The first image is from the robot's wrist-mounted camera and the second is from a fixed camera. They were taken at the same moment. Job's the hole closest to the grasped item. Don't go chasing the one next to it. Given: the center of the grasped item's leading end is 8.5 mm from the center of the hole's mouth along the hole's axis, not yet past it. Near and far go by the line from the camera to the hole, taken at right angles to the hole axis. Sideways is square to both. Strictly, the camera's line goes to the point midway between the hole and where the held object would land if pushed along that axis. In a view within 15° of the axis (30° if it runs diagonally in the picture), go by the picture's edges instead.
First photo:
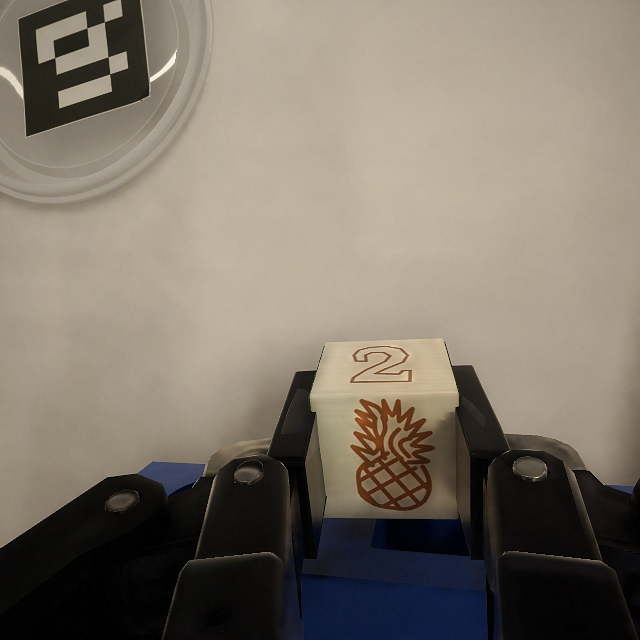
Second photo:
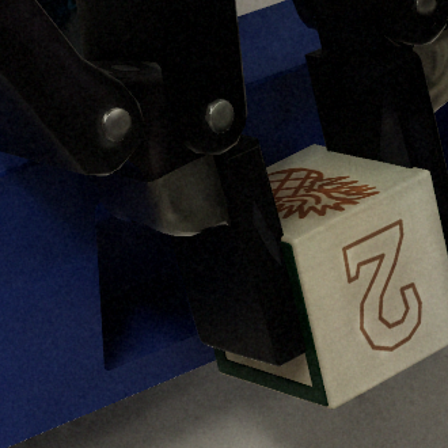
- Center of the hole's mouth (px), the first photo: [443, 516]
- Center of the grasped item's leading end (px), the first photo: [388, 477]
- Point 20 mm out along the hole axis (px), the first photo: [442, 434]
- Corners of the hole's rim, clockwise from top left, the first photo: [384, 483], [504, 490], [522, 560], [370, 548]
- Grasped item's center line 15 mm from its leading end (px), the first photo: [385, 421]
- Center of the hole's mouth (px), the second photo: [174, 260]
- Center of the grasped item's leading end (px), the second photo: [266, 257]
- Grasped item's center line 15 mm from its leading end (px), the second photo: [324, 273]
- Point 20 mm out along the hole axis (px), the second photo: [251, 302]
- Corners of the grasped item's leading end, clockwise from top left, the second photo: [176, 210], [315, 141], [351, 302], [217, 375]
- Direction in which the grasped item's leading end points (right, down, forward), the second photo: [-0.63, -0.15, 0.76]
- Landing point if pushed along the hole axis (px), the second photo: [234, 240]
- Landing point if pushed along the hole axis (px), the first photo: [389, 511]
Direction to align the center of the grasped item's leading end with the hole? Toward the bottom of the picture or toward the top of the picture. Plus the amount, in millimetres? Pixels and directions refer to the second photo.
7.5 mm down
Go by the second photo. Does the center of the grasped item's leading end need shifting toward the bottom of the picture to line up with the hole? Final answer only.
Yes
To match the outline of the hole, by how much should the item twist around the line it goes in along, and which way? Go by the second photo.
Clockwise, 5°.
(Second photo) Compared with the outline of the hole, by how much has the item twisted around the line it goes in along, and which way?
Anticlockwise, 5°.
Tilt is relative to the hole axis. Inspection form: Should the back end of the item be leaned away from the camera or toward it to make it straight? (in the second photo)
The back end should be leaned 7° away from the camera.
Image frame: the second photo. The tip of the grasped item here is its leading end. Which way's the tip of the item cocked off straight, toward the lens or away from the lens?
Away
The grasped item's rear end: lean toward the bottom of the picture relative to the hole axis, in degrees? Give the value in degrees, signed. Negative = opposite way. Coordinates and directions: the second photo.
-8
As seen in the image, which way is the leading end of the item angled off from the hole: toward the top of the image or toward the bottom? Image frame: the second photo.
bottom
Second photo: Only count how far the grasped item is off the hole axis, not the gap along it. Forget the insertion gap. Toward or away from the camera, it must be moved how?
Toward the camera
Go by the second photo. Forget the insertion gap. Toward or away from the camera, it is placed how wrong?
Too far away from the camera
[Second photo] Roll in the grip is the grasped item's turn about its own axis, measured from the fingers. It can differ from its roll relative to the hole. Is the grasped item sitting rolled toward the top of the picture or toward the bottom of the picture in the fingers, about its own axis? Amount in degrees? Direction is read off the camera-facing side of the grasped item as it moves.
1° up
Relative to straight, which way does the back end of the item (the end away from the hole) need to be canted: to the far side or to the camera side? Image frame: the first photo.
Far side
